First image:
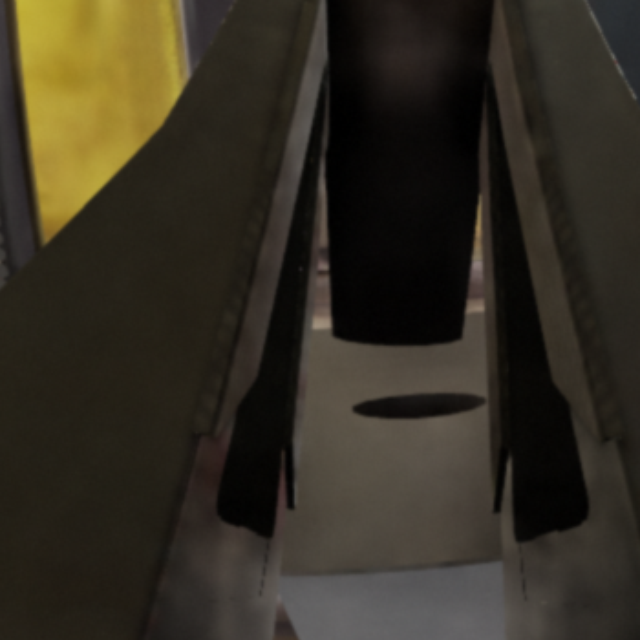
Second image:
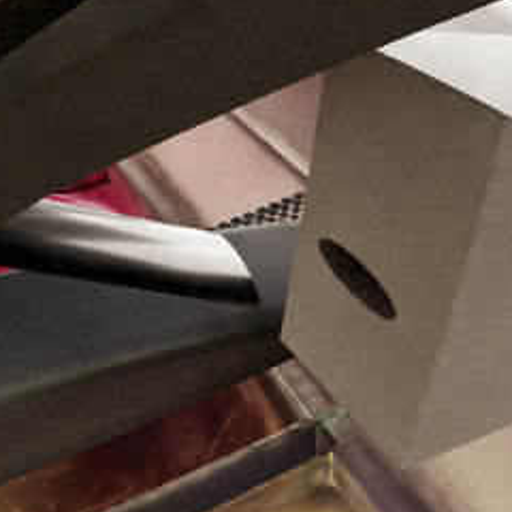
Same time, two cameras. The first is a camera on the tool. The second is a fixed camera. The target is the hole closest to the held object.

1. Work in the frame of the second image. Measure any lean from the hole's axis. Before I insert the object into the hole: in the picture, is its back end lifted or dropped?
Lifted

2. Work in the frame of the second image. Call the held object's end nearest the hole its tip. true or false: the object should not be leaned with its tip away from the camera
true

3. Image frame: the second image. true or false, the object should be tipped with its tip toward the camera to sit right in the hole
true

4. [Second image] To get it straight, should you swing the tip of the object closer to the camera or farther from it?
closer

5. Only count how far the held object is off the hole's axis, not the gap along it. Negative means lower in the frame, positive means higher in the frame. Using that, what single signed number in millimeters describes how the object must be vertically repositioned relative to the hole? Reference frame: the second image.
-4 mm

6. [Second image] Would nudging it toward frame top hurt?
Yes

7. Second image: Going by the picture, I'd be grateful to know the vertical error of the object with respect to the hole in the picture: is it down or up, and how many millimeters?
Up, 4 mm

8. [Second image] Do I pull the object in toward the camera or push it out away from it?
Push it out away from the camera, 4 mm.

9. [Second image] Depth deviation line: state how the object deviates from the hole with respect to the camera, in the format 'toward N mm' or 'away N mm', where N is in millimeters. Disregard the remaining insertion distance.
toward 4 mm

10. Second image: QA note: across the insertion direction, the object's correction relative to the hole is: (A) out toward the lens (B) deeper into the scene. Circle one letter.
B
